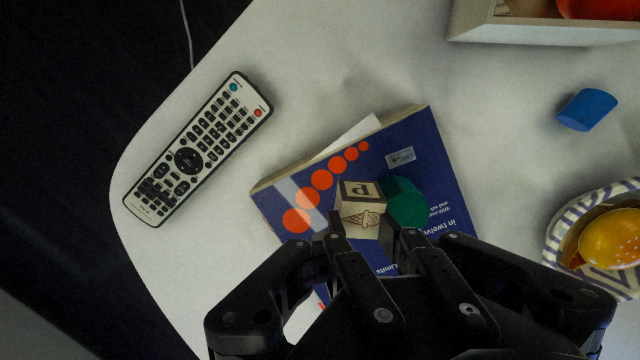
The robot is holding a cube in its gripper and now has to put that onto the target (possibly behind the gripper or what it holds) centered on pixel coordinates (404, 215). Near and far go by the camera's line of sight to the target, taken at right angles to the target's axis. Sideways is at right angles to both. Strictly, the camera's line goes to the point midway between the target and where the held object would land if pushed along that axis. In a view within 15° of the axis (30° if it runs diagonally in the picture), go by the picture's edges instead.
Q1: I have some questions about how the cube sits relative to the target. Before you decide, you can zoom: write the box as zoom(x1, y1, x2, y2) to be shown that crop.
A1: zoom(260, 30, 530, 300)
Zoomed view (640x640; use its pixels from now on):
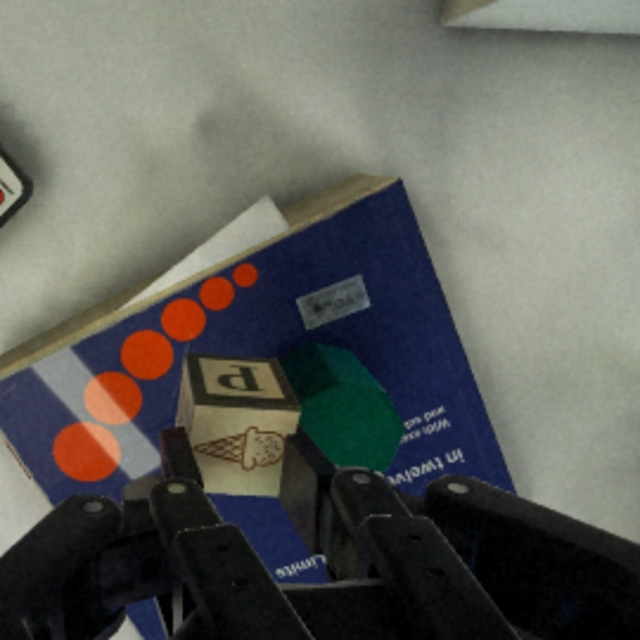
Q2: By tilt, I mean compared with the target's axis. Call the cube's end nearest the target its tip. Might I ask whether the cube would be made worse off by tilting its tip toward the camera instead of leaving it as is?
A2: Yes
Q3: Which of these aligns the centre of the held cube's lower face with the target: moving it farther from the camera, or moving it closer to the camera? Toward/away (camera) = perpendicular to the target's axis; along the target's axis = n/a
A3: farther
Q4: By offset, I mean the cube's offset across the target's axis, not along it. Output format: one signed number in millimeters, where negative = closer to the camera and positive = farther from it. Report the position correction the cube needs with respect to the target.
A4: 30
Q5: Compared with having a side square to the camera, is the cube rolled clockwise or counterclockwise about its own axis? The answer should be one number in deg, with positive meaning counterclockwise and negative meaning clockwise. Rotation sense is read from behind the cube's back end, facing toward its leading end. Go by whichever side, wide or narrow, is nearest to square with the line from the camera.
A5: -22
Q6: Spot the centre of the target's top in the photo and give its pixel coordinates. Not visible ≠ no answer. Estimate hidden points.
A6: [342, 438]
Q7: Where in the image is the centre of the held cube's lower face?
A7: [224, 398]
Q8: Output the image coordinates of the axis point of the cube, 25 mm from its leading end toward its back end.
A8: [237, 444]
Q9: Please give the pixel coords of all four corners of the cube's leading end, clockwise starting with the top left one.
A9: [185, 351], [277, 358], [259, 440], [173, 435]
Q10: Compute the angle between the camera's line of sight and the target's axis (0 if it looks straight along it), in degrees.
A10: 32°
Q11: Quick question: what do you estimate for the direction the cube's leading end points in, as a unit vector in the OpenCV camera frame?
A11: [-0.02, -0.45, 0.89]
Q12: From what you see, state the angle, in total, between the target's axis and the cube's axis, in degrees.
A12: 8°
